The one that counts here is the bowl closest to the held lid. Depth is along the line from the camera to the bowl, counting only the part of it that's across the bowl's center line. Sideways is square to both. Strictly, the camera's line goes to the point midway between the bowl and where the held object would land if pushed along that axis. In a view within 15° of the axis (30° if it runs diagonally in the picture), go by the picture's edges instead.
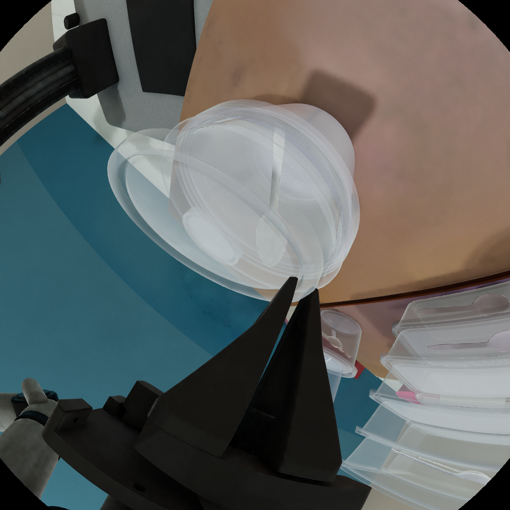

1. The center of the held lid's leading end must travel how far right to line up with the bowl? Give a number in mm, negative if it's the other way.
7.8
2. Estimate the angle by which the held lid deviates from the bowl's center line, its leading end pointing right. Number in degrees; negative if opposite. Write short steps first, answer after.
Leading end at [206, 231]
10 mm back along its center line: [195, 247]
If it were straight, that would be at [193, 245]
The difference has a component of 3.2 px right
At about 2.02 px/mm, that's 3.2 / 2.02 = 1.6 mm
Its rear end leans asin(1.6 / 10) = 9° that way, so its leading end points left
Answer: -9
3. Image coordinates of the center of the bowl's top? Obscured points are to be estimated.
[234, 223]
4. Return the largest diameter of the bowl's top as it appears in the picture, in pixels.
221 px
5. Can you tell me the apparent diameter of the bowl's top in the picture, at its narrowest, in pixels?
121 px
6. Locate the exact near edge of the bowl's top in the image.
[299, 165]
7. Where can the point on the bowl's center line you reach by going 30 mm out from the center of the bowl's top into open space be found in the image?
[197, 264]
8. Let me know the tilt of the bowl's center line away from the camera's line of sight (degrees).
61°
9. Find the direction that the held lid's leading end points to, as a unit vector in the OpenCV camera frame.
[0.43, -0.81, 0.40]
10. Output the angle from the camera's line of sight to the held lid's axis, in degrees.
68°
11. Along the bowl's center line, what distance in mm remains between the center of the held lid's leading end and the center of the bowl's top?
14.3 mm
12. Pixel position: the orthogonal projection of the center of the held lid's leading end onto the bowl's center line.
[217, 241]
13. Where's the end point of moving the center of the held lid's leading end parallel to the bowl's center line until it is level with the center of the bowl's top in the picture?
[223, 214]
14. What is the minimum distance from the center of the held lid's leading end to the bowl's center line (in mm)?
7.8 mm
